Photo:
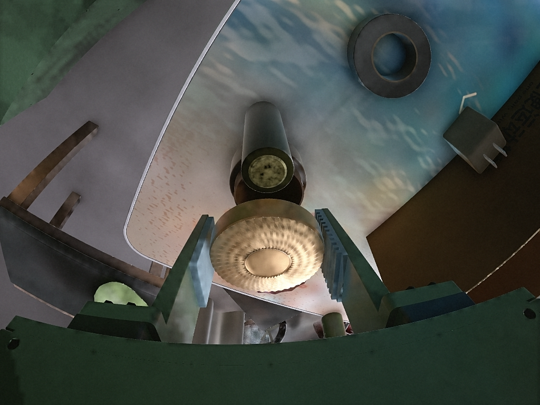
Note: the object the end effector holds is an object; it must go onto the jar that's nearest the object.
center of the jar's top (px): (269, 195)
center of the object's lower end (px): (266, 242)
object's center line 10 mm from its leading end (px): (267, 257)
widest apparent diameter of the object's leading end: 110 px
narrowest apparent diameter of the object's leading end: 77 px
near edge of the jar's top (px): (267, 164)
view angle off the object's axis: 46 deg
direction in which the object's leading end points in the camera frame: [-0.05, -0.61, 0.79]
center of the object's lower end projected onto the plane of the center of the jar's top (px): (263, 185)
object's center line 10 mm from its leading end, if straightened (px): (267, 257)

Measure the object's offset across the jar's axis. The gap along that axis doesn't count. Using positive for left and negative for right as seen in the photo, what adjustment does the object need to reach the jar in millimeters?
-3 mm

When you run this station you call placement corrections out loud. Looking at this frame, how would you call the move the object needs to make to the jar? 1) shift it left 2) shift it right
2

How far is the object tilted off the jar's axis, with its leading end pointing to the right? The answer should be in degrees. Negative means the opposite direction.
0

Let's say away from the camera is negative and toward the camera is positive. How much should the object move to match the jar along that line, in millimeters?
-8 mm

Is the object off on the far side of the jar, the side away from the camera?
No
